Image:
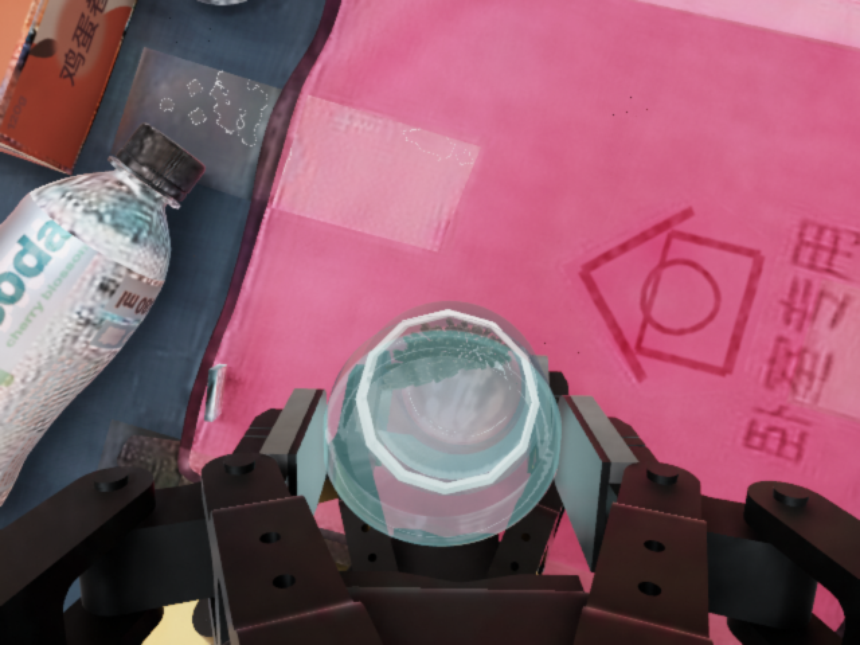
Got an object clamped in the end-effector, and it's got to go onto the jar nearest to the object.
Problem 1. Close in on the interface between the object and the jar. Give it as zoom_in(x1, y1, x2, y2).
zoom_in(220, 180, 620, 580)
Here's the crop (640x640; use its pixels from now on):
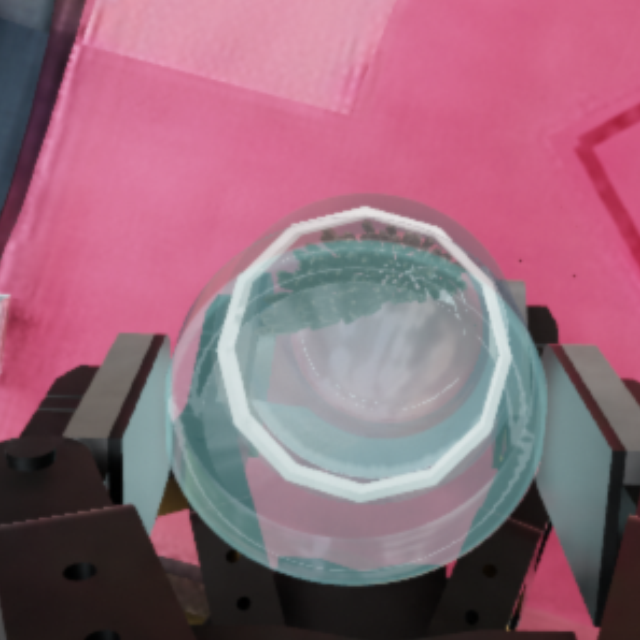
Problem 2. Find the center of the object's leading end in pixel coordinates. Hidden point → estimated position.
[353, 386]
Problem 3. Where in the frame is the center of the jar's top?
[362, 353]
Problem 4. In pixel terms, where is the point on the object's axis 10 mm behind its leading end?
[355, 419]
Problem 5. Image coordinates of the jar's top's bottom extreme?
[362, 501]
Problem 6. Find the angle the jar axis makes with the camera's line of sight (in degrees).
4
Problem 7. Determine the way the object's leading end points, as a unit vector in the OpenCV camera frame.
[-0.01, -0.32, 0.95]
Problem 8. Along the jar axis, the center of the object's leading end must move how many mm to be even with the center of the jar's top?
Can't tell exactly when looking along the axis: probably 2 to 21 mm. A side view would settle it.
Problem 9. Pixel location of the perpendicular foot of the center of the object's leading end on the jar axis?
[356, 358]
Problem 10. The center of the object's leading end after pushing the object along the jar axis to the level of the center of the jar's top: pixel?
[359, 379]
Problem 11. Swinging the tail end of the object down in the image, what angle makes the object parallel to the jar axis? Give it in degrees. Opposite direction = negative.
-22
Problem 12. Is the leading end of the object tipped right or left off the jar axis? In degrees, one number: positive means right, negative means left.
-5
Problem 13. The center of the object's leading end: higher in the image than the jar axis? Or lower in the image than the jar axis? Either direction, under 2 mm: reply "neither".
Lower
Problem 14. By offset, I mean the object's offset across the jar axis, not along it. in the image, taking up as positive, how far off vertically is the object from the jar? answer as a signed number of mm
-4.2 mm
